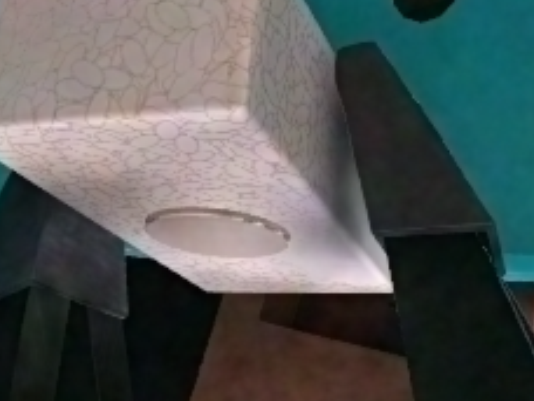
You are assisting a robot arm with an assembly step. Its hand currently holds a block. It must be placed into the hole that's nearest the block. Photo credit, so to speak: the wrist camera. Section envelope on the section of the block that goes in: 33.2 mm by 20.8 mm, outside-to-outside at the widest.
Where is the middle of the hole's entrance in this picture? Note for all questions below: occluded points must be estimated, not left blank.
(353, 286)
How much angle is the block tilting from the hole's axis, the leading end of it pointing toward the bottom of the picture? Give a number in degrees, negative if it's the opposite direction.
0
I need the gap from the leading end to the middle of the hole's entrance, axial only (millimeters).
24
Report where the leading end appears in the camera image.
(302, 233)
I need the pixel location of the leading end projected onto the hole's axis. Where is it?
(317, 252)
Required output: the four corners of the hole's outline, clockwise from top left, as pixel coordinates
(288, 218), (452, 251), (423, 361), (257, 320)
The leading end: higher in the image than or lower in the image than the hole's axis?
higher
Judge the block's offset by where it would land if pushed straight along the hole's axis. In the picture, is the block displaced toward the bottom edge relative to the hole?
No
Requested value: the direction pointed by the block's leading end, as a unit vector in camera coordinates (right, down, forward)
[0.33, 0.33, 0.88]
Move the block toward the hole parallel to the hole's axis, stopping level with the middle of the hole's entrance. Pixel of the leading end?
(339, 270)
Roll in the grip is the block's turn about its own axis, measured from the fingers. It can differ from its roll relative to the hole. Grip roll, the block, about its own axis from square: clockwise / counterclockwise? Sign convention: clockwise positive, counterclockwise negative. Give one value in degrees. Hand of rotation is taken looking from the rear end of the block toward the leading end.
9
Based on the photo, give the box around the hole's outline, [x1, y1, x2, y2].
[257, 218, 452, 361]
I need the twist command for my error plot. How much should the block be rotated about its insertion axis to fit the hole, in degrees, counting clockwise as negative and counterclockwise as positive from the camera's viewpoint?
-12°
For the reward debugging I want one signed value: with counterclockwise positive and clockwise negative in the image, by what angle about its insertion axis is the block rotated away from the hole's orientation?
12°
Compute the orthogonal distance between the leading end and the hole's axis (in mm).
4
